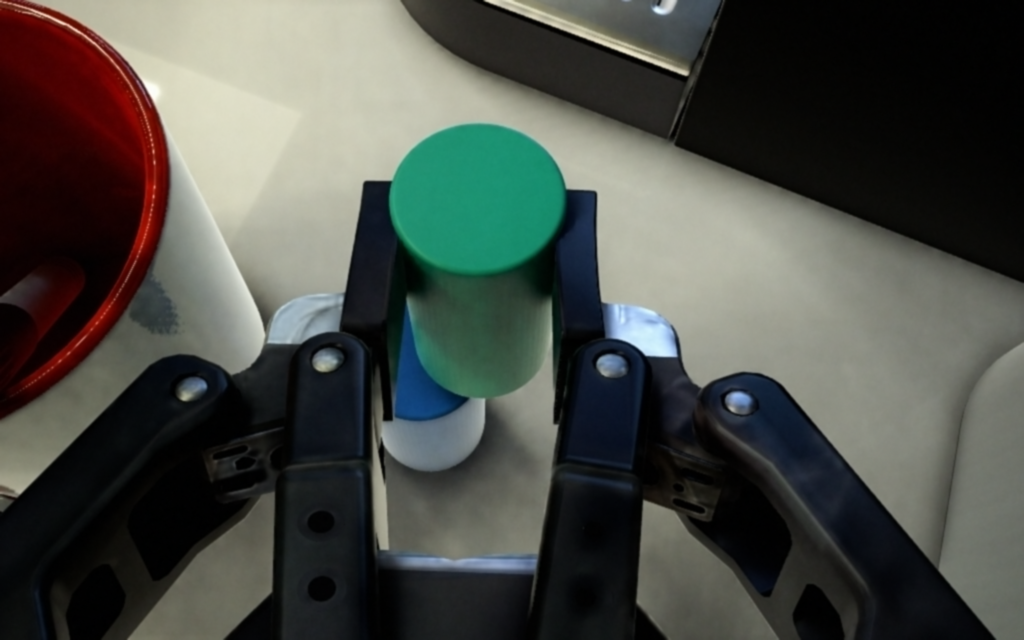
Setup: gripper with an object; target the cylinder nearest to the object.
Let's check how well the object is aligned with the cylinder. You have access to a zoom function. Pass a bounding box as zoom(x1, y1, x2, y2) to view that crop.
zoom(310, 150, 750, 590)
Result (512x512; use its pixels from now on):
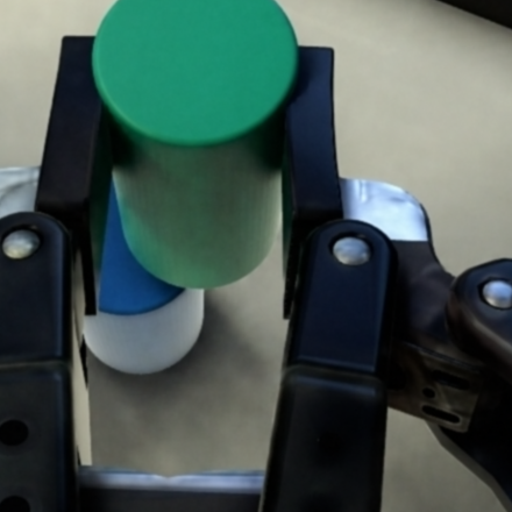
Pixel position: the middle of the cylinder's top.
(127, 238)
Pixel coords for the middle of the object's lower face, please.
(201, 216)
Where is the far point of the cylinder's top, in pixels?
(119, 166)
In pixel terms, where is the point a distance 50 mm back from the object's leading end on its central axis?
(196, 84)
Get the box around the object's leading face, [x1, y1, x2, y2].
[122, 146, 279, 290]
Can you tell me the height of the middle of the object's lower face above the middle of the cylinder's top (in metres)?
0.0059 m
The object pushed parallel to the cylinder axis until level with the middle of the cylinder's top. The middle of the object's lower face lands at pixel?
(201, 226)
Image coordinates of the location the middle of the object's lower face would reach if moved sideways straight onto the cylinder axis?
(125, 229)
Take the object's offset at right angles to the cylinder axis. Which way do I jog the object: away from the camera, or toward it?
toward
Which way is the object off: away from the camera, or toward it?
away
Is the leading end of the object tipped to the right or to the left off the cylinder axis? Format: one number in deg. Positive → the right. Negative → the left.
0.0
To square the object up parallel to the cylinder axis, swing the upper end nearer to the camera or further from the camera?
nearer
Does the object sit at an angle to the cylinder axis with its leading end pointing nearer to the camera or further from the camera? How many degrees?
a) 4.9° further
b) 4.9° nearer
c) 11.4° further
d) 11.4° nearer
b
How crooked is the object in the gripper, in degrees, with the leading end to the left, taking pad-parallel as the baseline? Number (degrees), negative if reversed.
-0.8
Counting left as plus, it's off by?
-14.3 mm
